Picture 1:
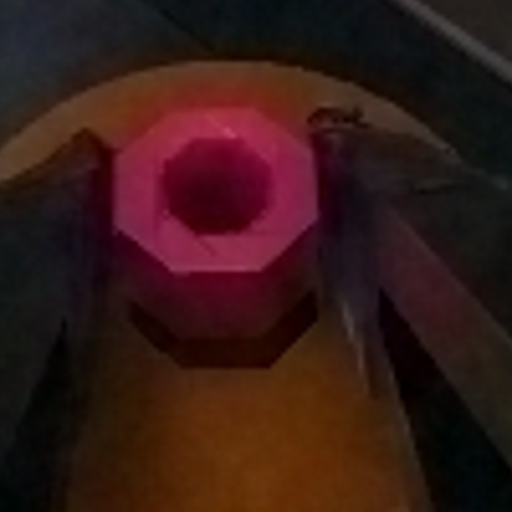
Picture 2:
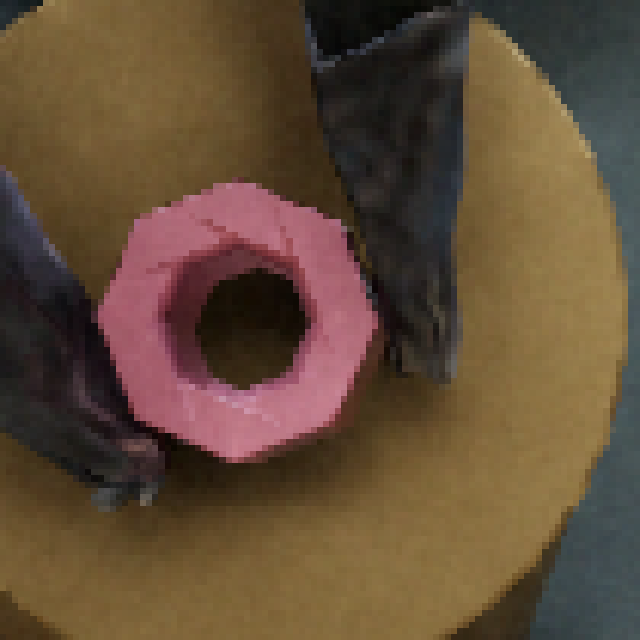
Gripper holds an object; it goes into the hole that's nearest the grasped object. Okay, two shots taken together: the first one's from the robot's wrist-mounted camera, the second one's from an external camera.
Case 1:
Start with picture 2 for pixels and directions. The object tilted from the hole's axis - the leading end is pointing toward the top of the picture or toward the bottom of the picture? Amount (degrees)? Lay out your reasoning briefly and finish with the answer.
Leading end at [260, 333]
10 mm back along its center line: [242, 323]
If it were straight, that would be at [242, 324]
The difference has a component of 0.2 px toward the top of the picture
At about 12.95 px/mm, that's 0.2 / 12.95 = 0.0 mm
Its back end leans asin(0.0 / 10) = 0° that way
=> 0°
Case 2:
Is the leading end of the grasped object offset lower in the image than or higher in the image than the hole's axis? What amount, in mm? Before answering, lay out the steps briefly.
Leading end at [260, 333], hole at [251, 317]
Gap along the axis ≈ 2.4 mm
Pushed straight in, it lands at [264, 335]
Its miss has a component of 17.9 px toward the bottom of the picture
Scale that way ≈ 11.86 px/mm
Offset = 17.9 / 11.86 = 1.5 mm
=> 1.5 mm lower
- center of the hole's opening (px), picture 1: [223, 283]
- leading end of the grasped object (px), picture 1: [218, 257]
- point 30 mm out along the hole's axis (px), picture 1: [219, 107]
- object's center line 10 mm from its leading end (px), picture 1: [216, 203]
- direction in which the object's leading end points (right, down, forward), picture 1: [0.02, 0.71, 0.70]
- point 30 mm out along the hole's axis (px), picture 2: [186, 281]
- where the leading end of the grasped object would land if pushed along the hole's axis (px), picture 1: [218, 269]
